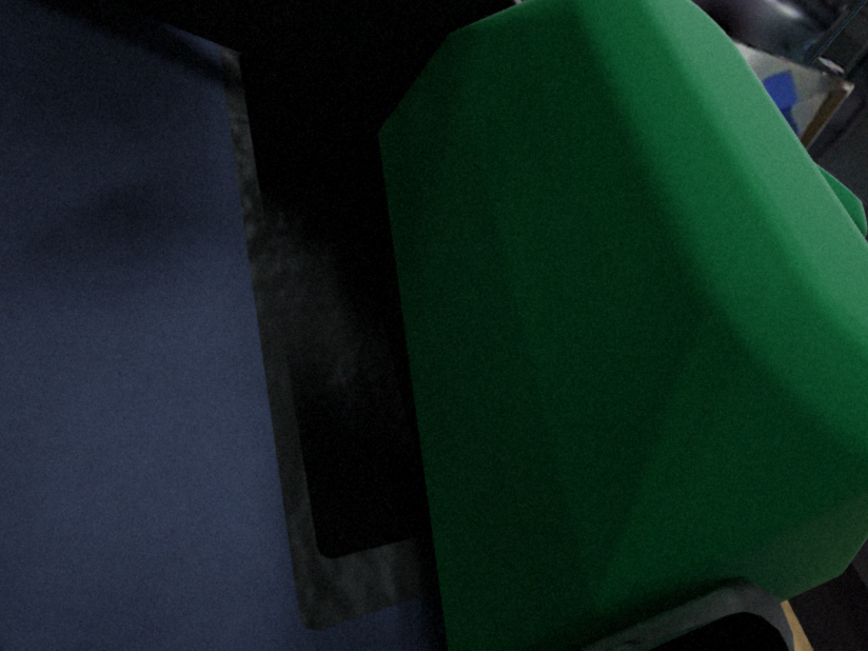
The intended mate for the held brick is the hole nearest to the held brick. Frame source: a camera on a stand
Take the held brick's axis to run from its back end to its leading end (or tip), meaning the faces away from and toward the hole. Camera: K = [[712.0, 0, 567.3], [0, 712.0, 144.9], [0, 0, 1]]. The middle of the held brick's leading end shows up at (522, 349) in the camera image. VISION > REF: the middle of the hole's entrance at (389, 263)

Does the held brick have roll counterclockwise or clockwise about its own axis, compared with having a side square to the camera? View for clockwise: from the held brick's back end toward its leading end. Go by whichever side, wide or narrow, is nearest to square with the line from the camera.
Clockwise

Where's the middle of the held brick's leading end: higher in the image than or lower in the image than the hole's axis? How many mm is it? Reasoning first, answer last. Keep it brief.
Leading end at (522, 349), hole at (389, 263)
Gap along the axis ≈ 9.1 mm
Pushed straight in, it lands at (475, 384)
Its miss has a component of 148.1 px down in the image
Scale that way ≈ 7.8 px/mm
Offset = 148.1 / 7.8 = 19.0 mm
Answer: 19.0 mm lower

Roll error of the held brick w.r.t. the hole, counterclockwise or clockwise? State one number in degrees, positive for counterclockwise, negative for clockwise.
-9

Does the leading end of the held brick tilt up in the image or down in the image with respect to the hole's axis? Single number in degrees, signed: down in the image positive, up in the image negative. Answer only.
+5

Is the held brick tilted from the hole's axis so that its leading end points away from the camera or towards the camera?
Away

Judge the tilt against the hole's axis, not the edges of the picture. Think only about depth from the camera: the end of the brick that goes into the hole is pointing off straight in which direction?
Away from the camera

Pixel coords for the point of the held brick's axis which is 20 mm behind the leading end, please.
(627, 255)

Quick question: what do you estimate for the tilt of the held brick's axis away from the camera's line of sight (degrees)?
48

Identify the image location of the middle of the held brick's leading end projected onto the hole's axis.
(430, 224)
